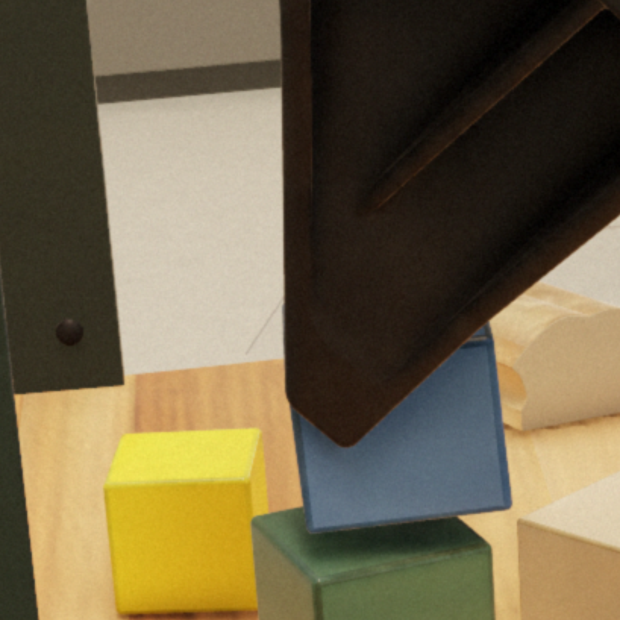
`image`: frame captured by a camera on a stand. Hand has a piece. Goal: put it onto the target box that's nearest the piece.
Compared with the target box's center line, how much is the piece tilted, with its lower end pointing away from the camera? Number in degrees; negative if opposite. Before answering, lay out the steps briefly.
If it were straight, the piece would be seen about 68° from end-on
It's seen about 68° from end-on
Its rear end leans 68 - 68 = 0°
Answer: 0
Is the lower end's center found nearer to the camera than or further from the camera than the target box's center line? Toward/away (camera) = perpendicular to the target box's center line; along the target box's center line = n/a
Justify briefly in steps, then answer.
Lower end at [405, 488], target box at [368, 528]
Gap along the axis ≈ 5.4 mm
Pushed straight on, it lands at [407, 521]
Its miss has a component of 5.2 px further from the camera
Scale that way ≈ 2.53 px/mm
Offset = 5.2 / 2.53 = 2.1 mm
Answer: Further
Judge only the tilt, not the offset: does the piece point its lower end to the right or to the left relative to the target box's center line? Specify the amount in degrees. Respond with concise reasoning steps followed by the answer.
Lower end at [405, 488]
10 mm back along its center line: [397, 427]
If it were straight, that would be at [401, 426]
The difference has a component of 3.6 px to the left
At about 6.69 px/mm, that's 3.6 / 6.69 = 0.5 mm
Its rear end leans asin(0.5 / 10) = 3° that way, so its lower end points to the right
Answer: Right, 3°
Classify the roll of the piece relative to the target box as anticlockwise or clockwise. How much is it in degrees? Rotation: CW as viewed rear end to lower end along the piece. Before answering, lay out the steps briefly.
Across its lower end, its midline runs from [305, 500] to [506, 475]
Matched to the target box, that would run from [311, 512] to [497, 464]
So it's rolled about 19° clockwise
Answer: Clockwise, 19°
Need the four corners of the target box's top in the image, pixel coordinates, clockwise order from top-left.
[246, 514], [419, 479], [495, 543], [313, 582]
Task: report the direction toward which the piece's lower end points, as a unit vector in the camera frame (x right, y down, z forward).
[0.15, 0.91, 0.38]
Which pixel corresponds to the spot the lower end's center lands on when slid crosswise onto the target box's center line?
[366, 495]
